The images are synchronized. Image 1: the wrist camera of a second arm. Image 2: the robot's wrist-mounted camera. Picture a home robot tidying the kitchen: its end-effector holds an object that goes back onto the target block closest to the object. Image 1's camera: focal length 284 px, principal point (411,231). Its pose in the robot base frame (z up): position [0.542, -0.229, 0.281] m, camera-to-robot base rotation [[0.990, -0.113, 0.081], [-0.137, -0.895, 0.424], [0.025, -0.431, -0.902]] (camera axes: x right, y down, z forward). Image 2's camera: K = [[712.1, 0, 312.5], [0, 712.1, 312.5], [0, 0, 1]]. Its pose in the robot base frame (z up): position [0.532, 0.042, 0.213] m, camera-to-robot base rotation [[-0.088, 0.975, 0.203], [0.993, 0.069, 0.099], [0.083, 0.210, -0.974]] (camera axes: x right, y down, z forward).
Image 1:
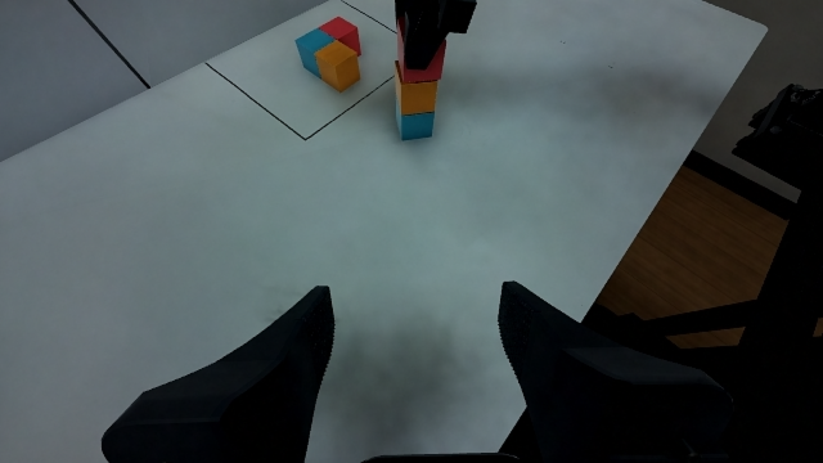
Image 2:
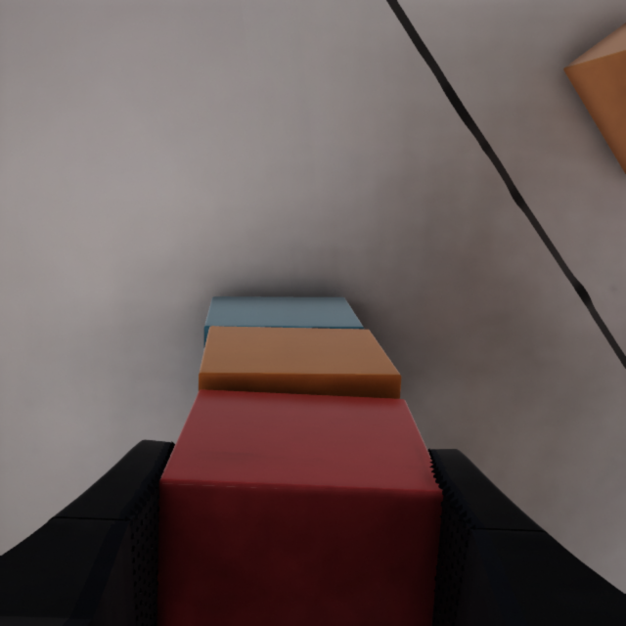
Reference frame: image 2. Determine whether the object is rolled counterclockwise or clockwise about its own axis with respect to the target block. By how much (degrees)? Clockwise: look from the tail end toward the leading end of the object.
1 degree clockwise
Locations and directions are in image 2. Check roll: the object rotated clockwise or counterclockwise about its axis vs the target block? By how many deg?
1 degree clockwise
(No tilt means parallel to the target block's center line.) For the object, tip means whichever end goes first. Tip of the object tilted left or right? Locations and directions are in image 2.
Right
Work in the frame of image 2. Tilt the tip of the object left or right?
Left
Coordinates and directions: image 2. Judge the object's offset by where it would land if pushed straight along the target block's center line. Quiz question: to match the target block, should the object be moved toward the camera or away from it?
Toward it
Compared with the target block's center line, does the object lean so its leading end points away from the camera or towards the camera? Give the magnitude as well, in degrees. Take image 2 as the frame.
0 degrees
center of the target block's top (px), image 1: (415,70)
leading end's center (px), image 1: (418,67)
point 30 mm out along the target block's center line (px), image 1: (417,41)
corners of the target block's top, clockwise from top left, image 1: (394,60), (430,56), (438,81), (400,85)
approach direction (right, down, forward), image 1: [-0.03, 0.43, 0.90]
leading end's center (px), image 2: (297,490)
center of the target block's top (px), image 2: (297,469)
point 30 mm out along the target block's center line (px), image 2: (309,549)
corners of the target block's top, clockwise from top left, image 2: (196,371), (403,374), (390,559), (195,561)
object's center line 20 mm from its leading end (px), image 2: (297,543)
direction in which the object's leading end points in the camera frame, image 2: [-0.02, -0.21, 0.98]
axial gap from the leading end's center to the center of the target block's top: 2.8 mm
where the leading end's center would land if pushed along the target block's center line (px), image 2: (296,483)
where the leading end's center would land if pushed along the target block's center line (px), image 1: (418,70)
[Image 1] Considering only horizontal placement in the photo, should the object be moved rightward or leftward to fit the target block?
It should be moved leftward.
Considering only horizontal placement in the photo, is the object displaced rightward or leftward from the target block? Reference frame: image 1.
It's displaced rightward.
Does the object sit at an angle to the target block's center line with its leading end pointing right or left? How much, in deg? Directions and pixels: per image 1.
1 degree left
